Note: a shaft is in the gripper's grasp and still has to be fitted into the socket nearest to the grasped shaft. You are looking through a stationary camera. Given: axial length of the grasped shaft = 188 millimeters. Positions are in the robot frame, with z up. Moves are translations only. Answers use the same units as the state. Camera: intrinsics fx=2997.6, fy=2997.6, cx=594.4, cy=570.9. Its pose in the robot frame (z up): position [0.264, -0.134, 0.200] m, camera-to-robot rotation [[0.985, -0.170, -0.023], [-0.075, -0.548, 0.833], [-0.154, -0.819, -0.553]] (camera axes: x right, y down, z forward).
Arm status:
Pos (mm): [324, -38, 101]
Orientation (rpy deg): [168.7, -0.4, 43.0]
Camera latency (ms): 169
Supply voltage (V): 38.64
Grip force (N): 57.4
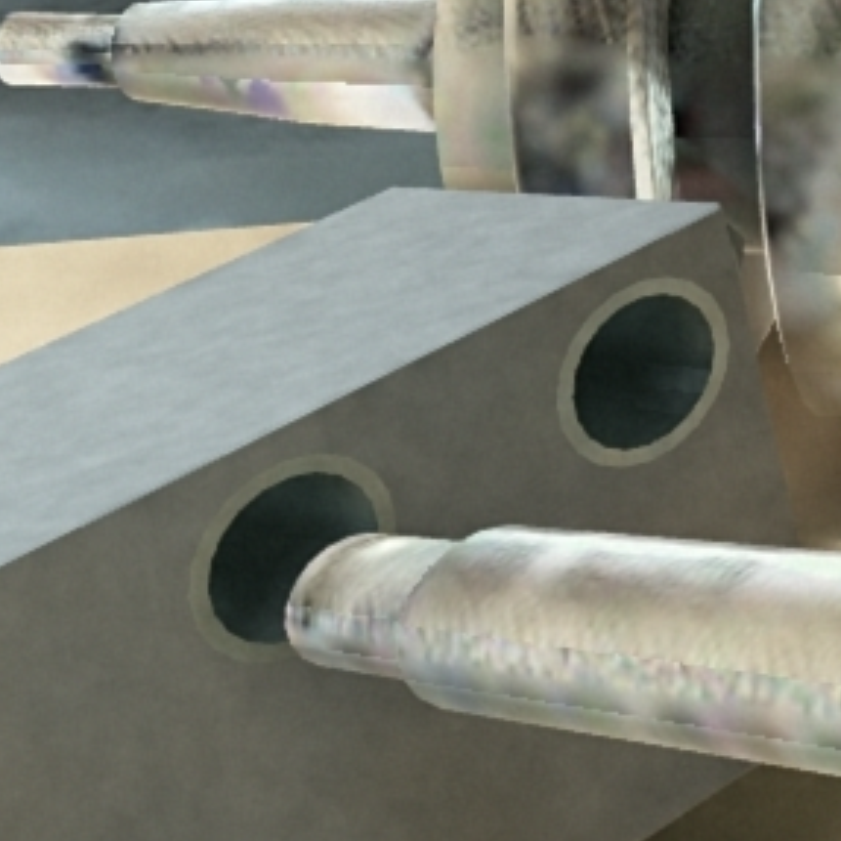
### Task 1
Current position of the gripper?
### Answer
[324, -38, 101]
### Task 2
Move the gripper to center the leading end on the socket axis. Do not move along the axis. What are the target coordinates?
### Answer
[329, -34, 99]
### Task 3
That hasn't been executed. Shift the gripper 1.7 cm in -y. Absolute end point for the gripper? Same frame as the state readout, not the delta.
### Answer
[324, -55, 101]
